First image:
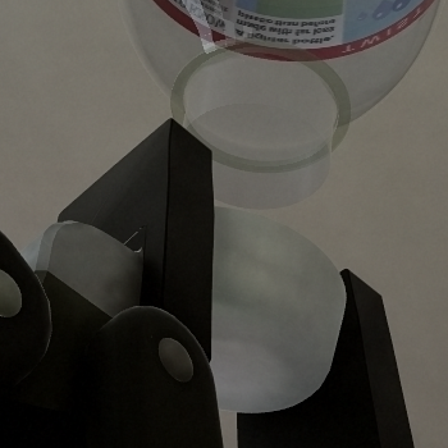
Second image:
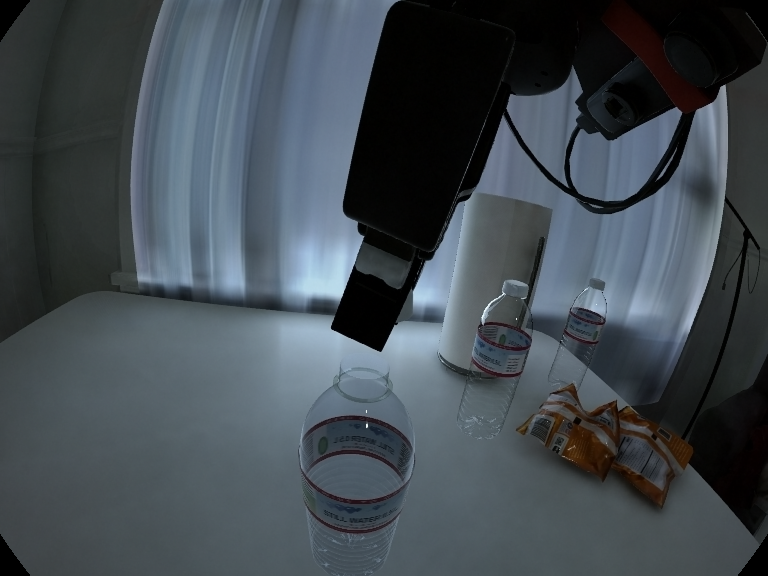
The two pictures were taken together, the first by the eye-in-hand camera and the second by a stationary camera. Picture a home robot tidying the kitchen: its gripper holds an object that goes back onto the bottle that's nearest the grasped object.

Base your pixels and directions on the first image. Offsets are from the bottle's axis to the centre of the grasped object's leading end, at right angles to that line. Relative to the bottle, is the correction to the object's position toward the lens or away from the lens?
Away from the lens

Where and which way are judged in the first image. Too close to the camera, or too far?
Too close.

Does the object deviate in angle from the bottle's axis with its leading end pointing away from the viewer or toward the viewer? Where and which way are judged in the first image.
toward

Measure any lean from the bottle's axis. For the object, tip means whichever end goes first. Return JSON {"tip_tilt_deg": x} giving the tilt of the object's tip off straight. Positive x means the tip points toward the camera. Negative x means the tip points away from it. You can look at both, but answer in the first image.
{"tip_tilt_deg": 2}

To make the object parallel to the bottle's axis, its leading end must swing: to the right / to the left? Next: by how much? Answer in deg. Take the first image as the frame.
left, 7°
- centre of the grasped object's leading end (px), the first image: [236, 277]
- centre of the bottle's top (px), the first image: [254, 158]
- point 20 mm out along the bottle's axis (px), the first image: [240, 267]
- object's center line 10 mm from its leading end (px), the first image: [216, 344]
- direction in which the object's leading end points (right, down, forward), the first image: [0.19, -0.68, 0.71]
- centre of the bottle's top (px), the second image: [365, 365]
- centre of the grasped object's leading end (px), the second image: [379, 313]
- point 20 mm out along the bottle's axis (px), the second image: [369, 325]
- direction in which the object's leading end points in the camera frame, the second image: [-0.02, 0.98, 0.22]
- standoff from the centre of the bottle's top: 25 mm
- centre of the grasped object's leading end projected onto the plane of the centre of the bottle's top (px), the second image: [373, 363]
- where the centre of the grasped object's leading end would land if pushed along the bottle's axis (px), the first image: [254, 138]

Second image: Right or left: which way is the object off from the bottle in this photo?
It's off to the right.

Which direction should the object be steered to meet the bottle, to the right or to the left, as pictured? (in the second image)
It should be steered to the left.

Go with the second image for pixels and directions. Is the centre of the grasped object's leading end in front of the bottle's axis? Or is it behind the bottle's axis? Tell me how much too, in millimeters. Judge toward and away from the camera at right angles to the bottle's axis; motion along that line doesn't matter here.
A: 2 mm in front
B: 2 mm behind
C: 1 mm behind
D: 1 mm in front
B

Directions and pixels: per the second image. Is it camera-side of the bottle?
No.
